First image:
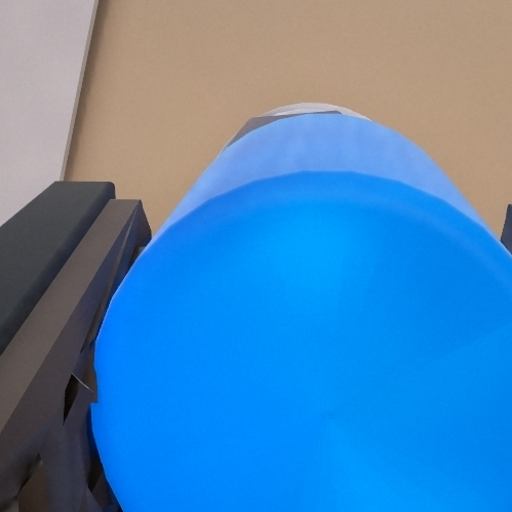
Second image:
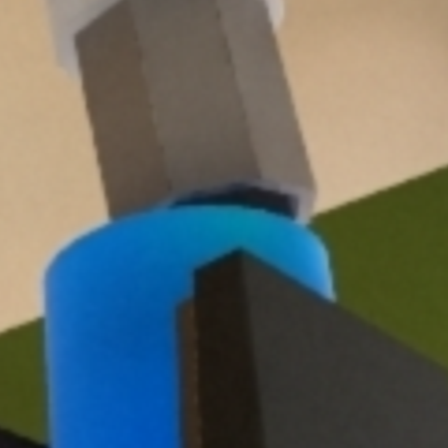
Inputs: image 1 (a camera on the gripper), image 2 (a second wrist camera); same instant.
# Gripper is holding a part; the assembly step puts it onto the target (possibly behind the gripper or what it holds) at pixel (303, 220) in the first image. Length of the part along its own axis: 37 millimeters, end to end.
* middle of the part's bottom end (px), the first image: (324, 264)
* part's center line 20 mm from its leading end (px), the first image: (325, 327)
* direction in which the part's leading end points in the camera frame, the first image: [-0.03, -0.29, 0.96]
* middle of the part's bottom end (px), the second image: (184, 273)
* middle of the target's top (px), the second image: (214, 227)
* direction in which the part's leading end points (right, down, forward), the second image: [-0.08, -0.88, 0.47]
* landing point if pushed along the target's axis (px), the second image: (174, 228)
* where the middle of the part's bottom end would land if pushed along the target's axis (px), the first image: (324, 261)
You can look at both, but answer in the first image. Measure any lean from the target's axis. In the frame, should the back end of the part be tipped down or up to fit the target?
up
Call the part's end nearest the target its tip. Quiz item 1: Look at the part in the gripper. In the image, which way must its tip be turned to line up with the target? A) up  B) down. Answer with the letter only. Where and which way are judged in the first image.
B
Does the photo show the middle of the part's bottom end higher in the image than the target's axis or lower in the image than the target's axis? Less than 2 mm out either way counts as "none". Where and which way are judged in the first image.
lower
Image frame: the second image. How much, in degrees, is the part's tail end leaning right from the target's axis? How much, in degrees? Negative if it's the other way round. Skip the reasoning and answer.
-6
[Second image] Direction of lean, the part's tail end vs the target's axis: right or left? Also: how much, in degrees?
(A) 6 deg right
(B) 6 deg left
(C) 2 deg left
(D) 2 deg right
B
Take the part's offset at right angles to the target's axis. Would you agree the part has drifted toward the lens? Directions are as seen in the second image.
Yes
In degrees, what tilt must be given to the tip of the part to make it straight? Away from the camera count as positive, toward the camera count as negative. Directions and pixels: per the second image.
-7°
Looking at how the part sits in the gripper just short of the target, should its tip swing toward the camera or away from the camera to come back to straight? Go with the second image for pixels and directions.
Its tip should swing 7° toward the camera.
